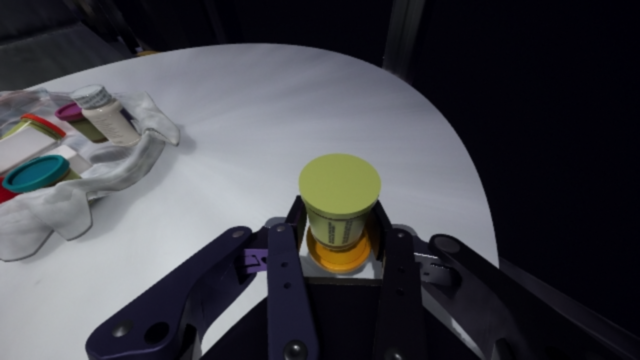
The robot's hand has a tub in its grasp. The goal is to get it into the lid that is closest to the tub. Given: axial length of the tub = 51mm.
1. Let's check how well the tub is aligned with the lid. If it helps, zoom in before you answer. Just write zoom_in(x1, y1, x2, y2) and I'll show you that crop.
zoom_in(260, 140, 410, 290)
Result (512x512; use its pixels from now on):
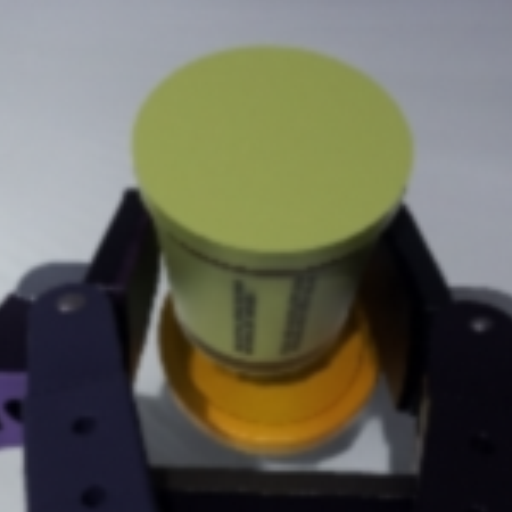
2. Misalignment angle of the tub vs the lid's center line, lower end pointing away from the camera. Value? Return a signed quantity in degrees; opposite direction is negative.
-2
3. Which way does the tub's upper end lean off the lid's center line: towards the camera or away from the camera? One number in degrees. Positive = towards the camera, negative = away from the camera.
-2
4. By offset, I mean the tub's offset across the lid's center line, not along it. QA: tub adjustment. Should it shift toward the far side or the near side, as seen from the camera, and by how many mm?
Near side, 3 mm
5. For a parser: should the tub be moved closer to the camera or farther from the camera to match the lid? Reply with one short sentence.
It should be moved closer to the camera.
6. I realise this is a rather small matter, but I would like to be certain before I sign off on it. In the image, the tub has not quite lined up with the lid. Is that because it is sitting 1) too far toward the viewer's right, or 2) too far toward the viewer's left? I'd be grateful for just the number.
2
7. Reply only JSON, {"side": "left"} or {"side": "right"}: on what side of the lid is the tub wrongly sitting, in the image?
{"side": "left"}
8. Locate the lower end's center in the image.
(259, 295)
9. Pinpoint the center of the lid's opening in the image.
(269, 327)
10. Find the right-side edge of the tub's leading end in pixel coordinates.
(346, 301)
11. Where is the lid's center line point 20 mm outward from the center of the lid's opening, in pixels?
(271, 282)
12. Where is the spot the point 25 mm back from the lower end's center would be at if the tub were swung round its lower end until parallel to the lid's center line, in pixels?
(261, 232)
